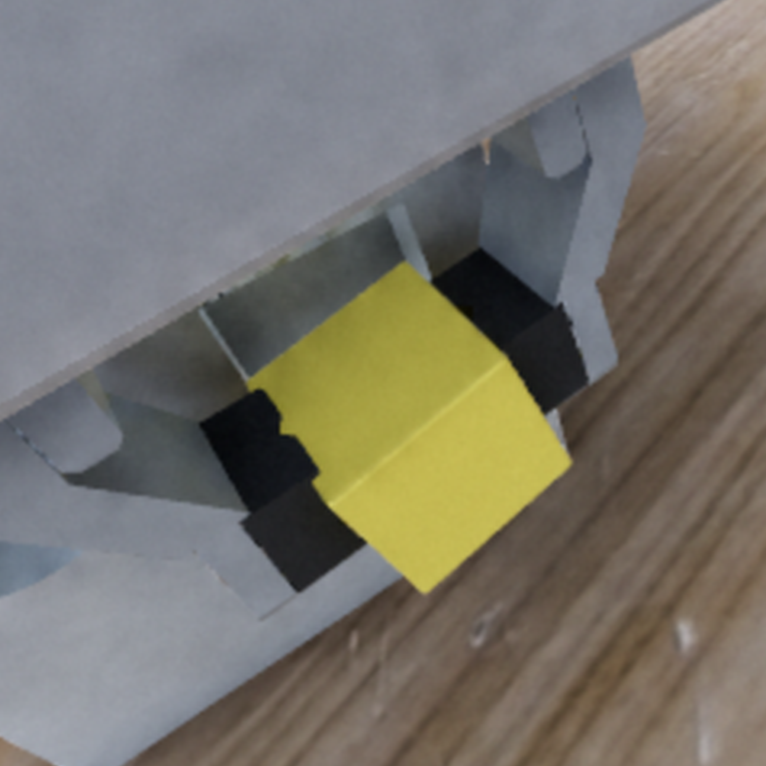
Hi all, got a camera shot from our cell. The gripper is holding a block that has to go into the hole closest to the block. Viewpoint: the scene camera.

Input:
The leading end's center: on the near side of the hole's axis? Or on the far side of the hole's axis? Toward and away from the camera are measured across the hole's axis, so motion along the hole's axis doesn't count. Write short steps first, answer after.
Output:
Leading end at (371, 373), hole at (340, 325)
Gap along the axis ≈ 8.9 mm
Pushed straight in, it lands at (344, 334)
Its miss has a component of 9.4 px to the far side
Scale that way ≈ 5.14 px/mm
Offset = 9.4 / 5.14 = 1.8 mm
Answer: Far side

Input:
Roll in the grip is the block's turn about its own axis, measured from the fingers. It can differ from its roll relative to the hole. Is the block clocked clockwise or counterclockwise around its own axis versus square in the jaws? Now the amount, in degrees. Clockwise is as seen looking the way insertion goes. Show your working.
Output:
Across its leading end, its midline runs from (295, 433) to (443, 315)
Square in the fingers, that would run from (289, 426) to (447, 322)
So it's rolled about 7° counterclockwise
Answer: 7° counterclockwise

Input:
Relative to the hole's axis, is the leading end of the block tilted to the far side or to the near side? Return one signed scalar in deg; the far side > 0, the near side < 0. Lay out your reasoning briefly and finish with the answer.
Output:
Leading end at (371, 373)
20 mm back along its center line: (445, 460)
If it were straight, that would be at (440, 473)
The difference has a component of 7.2 px to the near side
At about 4.75 px/mm, that's 7.2 / 4.75 = 1.5 mm
Its tail end leans asin(1.5 / 20) = 4° that way, so its leading end points to the far side
Answer: 4

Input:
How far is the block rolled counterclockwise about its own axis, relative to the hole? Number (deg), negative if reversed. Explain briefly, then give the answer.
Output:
Across its leading end, its midline runs from (295, 433) to (443, 315)
Matched to the hole, that would run from (288, 425) to (448, 324)
So it's rolled about 9° counterclockwise
Answer: 9

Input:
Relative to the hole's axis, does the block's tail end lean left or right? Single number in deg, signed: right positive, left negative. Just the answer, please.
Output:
4

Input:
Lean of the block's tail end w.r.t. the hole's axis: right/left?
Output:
Right

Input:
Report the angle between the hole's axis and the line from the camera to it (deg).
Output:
44

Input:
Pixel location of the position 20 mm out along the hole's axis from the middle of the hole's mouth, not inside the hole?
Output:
(404, 417)
